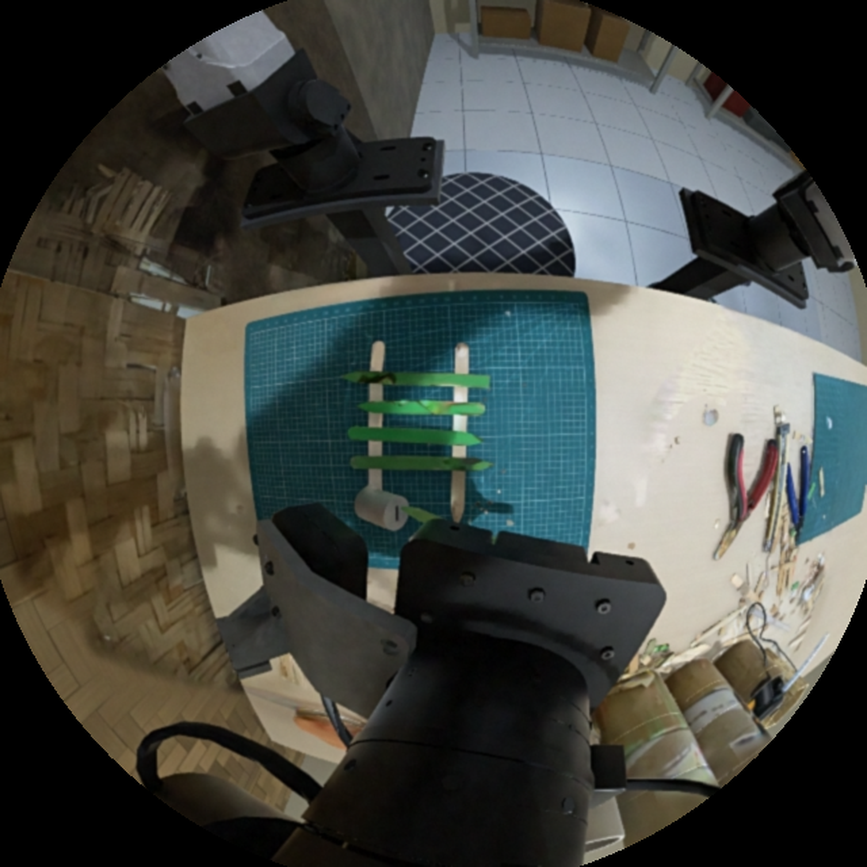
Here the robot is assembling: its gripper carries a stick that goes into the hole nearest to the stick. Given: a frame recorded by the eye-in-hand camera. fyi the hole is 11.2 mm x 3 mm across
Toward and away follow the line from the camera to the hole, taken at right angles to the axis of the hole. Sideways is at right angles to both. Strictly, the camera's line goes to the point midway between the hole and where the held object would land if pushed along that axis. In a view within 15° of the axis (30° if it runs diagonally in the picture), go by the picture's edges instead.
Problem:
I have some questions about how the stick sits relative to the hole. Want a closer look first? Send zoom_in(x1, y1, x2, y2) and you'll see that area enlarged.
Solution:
zoom_in(330, 450, 470, 590)
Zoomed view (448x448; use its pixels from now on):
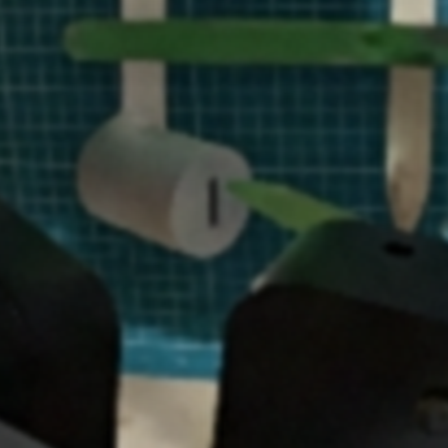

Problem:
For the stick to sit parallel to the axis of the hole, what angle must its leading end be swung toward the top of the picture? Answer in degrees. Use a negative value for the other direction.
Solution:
-4

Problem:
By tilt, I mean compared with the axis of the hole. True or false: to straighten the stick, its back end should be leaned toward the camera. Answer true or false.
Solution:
true

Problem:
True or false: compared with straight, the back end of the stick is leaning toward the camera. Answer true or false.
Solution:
false

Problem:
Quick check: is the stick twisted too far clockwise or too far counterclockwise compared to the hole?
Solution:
counterclockwise

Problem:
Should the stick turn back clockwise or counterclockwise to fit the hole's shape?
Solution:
clockwise
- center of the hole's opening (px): [213, 203]
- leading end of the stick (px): [227, 183]
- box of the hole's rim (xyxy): [208, 176, 218, 229]
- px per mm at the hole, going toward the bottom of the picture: 4.7
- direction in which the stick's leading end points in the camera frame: [-0.84, -0.20, 0.50]
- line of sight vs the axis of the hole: 48°
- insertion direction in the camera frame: [-0.78, -0.08, 0.62]
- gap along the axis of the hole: 1.8 mm
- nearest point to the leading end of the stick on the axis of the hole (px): [219, 205]
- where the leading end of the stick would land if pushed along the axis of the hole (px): [220, 181]
